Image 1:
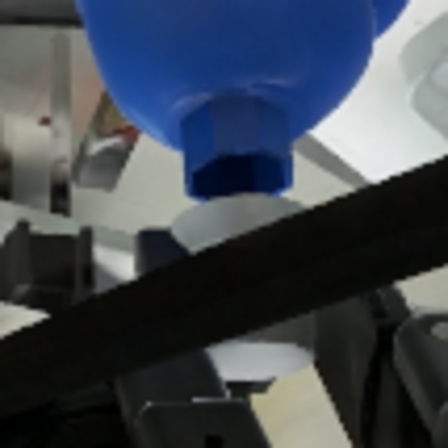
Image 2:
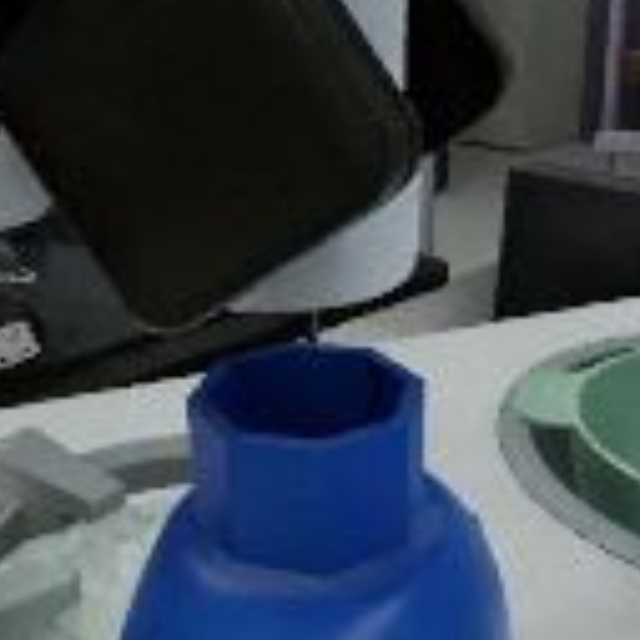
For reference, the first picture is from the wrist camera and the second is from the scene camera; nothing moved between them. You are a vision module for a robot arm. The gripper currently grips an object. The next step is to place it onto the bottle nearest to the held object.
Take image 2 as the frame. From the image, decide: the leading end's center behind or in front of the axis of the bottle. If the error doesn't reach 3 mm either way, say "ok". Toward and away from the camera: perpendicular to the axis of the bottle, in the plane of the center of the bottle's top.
ok
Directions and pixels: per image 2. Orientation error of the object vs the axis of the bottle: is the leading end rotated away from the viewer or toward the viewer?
Away
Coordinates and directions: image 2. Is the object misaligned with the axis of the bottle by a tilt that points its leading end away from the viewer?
Yes
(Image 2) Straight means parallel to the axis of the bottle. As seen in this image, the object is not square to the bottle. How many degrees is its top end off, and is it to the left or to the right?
6 degrees, to the right
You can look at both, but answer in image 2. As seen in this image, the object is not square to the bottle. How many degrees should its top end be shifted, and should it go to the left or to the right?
6 degrees, to the left
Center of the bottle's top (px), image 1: (238, 180)
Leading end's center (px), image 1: (244, 227)
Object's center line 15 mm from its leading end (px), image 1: (251, 312)
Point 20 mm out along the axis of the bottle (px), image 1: (248, 280)
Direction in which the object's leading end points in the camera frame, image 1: [0.00, -0.91, 0.41]
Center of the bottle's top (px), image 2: (307, 389)
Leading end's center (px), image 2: (255, 249)
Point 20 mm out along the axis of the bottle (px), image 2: (299, 153)
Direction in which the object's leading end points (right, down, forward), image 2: [-0.06, 0.92, 0.39]
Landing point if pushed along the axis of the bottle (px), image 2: (262, 384)
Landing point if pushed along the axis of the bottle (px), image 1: (238, 167)
